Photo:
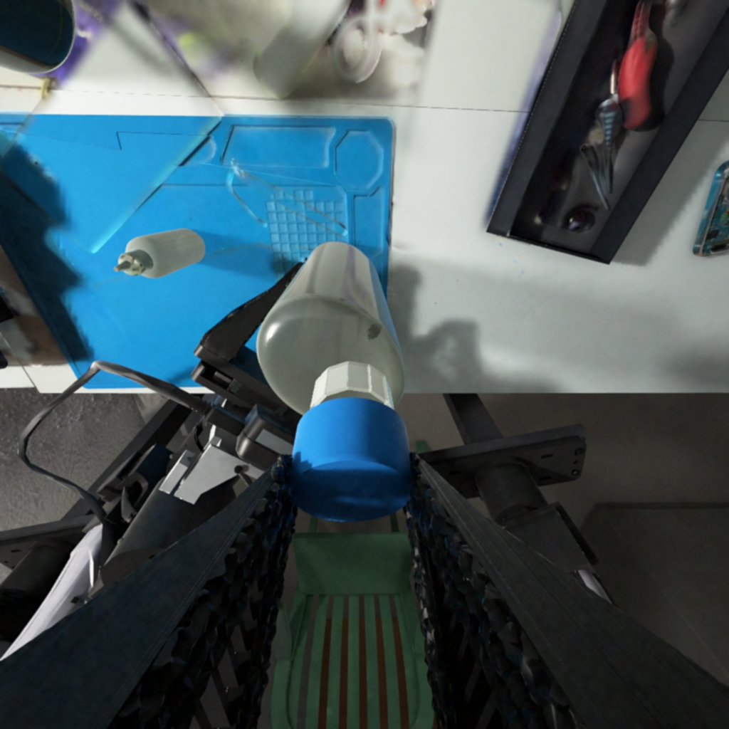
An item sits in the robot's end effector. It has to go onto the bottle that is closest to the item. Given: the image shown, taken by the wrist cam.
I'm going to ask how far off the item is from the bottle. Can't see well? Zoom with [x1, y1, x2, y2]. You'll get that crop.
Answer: [240, 340, 440, 540]
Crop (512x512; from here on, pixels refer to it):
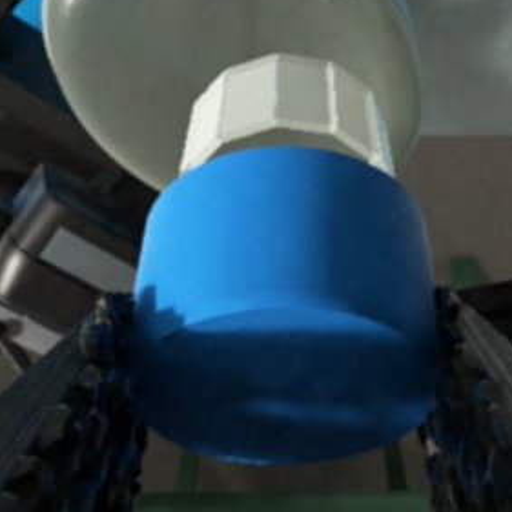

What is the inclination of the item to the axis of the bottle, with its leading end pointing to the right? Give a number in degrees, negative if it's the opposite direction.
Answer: -0.2

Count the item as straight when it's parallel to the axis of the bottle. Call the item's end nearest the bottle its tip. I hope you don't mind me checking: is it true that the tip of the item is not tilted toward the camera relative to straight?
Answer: No

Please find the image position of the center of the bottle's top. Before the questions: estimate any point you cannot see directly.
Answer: (286, 211)

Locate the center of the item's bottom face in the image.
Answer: (286, 243)

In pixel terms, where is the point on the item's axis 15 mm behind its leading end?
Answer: (286, 344)

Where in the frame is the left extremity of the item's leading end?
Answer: (146, 243)

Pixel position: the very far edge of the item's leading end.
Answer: (285, 321)

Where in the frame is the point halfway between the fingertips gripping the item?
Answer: (285, 332)

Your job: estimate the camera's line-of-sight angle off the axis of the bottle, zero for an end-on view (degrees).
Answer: 41.0

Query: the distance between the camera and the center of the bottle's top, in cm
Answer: 11.3 cm

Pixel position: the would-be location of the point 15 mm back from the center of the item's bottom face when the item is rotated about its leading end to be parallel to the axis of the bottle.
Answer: (285, 331)

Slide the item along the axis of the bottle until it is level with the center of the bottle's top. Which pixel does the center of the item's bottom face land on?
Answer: (287, 211)
